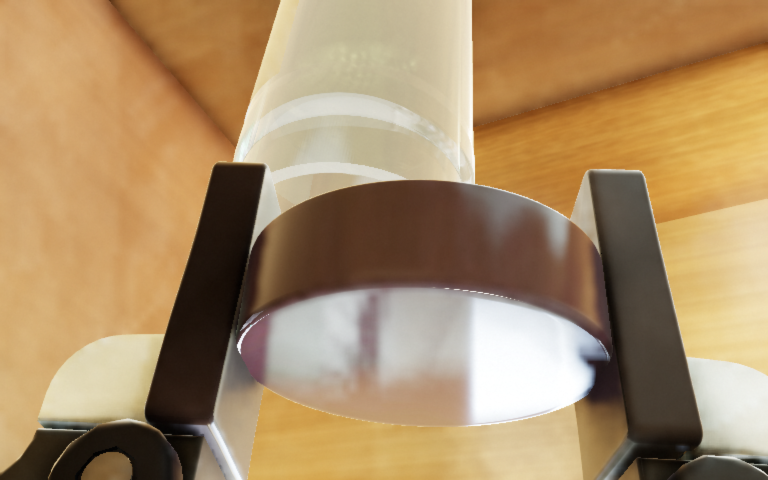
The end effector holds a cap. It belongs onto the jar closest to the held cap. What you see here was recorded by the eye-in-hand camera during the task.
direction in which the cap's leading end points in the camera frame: [0.06, -0.84, 0.54]
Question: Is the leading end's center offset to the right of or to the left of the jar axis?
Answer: right
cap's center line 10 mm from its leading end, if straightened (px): [420, 353]
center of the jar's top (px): [345, 247]
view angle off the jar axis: 53.2°
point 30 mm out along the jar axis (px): [323, 425]
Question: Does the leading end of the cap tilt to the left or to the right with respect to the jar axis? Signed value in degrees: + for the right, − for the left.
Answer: -0.7
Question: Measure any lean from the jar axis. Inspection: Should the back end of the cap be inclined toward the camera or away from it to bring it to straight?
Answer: The back end should be inclined 5.4° toward the camera.
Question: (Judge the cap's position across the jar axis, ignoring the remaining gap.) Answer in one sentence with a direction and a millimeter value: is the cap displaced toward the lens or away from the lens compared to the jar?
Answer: It is displaced 15.5 mm toward the lens.
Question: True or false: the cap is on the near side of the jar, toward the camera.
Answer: True
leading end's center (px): [422, 283]
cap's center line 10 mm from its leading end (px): [420, 356]
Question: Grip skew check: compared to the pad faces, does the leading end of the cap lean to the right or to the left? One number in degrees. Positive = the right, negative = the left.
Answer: 0.1
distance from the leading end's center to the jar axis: 19.3 mm
